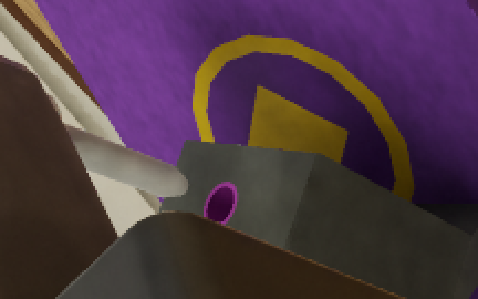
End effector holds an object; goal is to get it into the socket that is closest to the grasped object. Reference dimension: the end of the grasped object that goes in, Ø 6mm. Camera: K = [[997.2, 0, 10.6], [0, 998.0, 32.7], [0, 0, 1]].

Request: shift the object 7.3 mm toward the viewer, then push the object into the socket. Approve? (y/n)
No. That move goes the wrong way. Swing the object's tail end 5 degrees toward the top of the picture and 7 degrees away from the viewer, pivoting on its leading end. Shift the object 7.3 mm away from the viewer. Then slide it straight in.

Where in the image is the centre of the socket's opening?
(220, 205)

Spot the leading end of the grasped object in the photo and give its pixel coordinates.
(183, 187)

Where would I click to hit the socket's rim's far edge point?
(209, 200)

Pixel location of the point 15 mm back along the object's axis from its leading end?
(118, 162)

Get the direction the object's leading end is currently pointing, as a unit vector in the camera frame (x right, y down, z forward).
[0.82, 0.35, 0.46]

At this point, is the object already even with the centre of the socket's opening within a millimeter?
No

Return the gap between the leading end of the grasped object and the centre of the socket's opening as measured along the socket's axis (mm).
13.8 mm

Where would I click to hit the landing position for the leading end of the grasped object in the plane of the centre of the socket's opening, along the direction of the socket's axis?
(241, 216)
